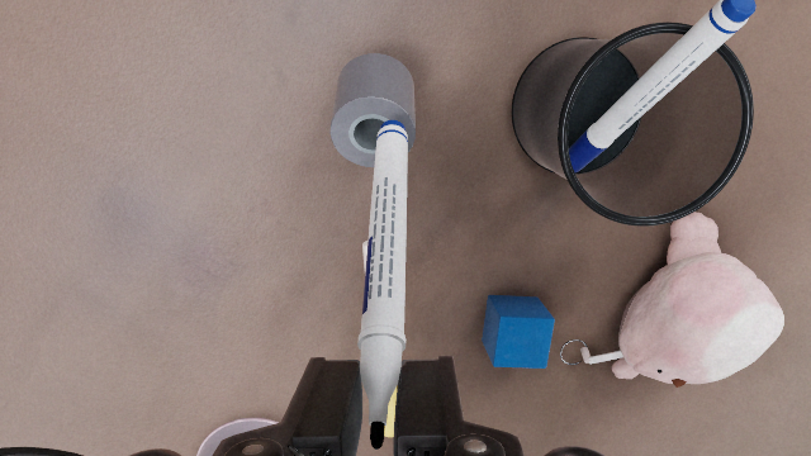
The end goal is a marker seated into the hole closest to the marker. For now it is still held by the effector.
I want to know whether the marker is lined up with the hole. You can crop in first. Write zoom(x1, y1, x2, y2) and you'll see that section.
zoom(340, 20, 530, 210)
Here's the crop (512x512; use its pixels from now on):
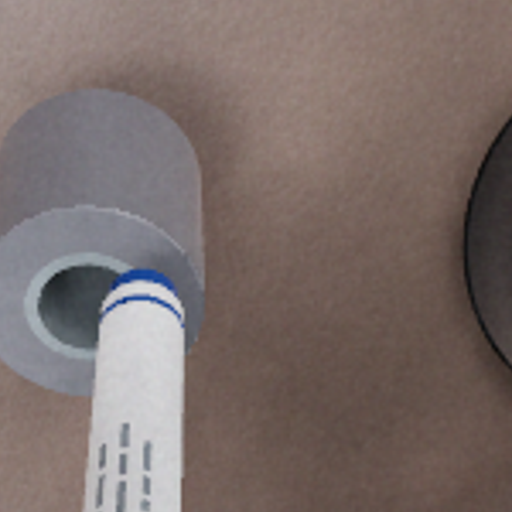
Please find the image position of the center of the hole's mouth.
(89, 308)
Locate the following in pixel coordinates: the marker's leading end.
(143, 294)
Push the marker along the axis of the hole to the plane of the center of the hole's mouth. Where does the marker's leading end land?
(144, 257)
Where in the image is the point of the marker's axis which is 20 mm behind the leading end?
(139, 375)
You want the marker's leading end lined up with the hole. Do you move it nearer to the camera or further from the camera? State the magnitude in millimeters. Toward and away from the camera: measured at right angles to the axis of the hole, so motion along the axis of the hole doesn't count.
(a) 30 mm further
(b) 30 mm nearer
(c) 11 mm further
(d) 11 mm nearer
c
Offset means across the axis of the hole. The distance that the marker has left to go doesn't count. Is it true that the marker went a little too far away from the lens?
No
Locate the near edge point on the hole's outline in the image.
(90, 264)
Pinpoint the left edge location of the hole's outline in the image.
(37, 305)
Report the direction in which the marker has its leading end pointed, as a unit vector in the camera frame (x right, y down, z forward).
[0.02, -0.74, 0.67]
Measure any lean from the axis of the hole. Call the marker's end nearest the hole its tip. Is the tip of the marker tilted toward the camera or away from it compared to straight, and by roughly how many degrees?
Toward the camera, 3.3°
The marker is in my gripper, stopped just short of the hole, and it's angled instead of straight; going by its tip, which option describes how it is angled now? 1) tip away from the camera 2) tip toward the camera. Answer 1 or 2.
2
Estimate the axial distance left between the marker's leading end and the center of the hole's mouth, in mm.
11 mm
